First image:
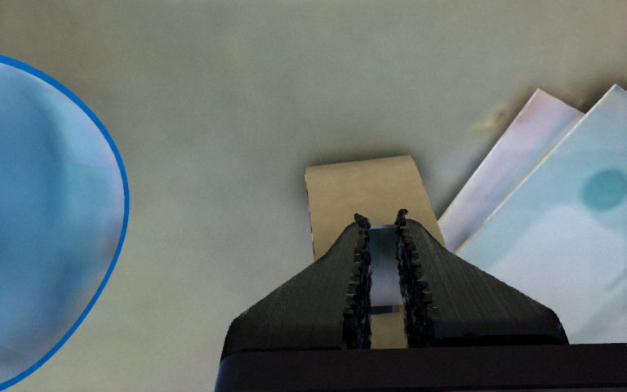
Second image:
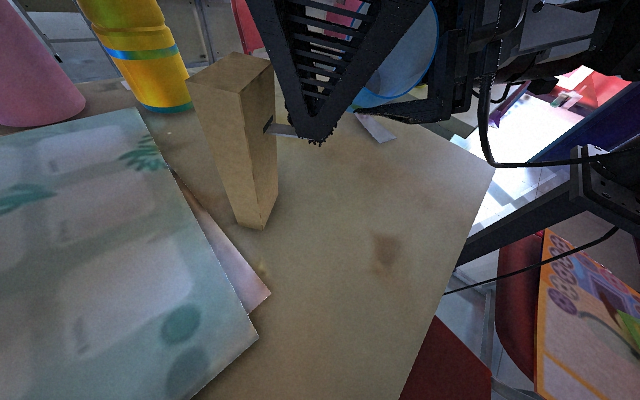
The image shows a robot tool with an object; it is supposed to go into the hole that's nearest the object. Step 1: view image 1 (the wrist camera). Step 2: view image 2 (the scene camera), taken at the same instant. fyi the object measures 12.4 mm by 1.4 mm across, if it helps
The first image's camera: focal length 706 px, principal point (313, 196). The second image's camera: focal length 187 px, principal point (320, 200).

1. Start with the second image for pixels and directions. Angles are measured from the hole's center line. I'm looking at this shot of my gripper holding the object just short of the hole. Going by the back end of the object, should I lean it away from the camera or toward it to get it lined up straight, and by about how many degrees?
Away from the camera, 3°
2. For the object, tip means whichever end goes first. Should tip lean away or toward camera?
toward
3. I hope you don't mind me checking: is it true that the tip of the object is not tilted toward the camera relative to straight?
Yes
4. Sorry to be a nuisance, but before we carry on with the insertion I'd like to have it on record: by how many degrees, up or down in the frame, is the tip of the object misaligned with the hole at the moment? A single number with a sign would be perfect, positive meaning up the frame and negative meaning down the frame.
-6°
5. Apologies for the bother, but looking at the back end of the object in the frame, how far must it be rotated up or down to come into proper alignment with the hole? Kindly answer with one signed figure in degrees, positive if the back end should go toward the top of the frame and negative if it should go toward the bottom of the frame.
-6°
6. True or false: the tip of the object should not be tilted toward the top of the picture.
False
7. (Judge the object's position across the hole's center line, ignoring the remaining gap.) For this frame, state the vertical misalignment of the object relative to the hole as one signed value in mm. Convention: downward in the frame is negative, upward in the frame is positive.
-2.3 mm
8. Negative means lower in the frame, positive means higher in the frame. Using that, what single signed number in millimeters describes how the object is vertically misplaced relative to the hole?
-2.3 mm
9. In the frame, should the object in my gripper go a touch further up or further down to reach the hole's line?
up
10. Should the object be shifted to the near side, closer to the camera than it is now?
No
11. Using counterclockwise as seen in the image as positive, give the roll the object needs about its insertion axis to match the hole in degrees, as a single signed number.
4
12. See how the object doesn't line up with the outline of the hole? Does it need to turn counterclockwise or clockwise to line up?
counterclockwise
